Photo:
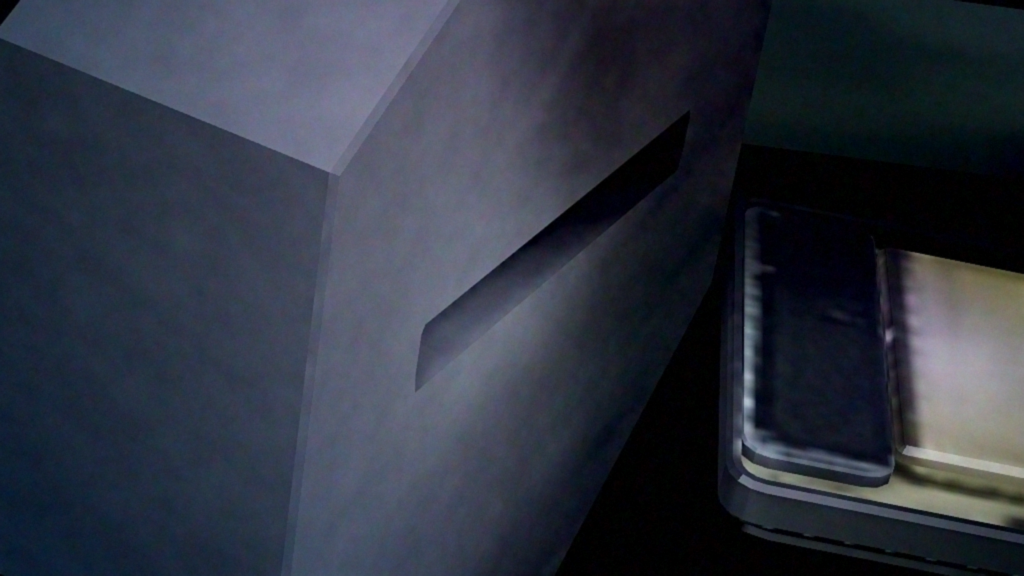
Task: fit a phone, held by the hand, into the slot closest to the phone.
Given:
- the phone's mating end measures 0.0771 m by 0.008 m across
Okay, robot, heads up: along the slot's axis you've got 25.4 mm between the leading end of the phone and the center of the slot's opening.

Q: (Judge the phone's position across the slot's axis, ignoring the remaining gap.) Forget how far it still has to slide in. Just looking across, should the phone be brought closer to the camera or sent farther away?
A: closer
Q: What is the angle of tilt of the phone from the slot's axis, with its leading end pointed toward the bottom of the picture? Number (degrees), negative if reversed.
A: 11
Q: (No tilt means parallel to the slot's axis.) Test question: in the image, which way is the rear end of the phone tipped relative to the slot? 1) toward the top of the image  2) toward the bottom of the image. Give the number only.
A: 1
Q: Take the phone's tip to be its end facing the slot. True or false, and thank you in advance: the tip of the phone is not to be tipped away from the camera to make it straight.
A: False
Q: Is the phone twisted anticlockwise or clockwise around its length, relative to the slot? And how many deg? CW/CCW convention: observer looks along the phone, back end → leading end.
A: 1° clockwise
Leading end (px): (722, 345)
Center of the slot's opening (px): (563, 239)
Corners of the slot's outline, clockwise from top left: (422, 326), (691, 108), (679, 168), (412, 394)
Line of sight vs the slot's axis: 70°
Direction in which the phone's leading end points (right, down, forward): [-0.98, -0.19, -0.02]
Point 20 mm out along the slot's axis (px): (692, 291)
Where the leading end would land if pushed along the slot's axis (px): (561, 279)
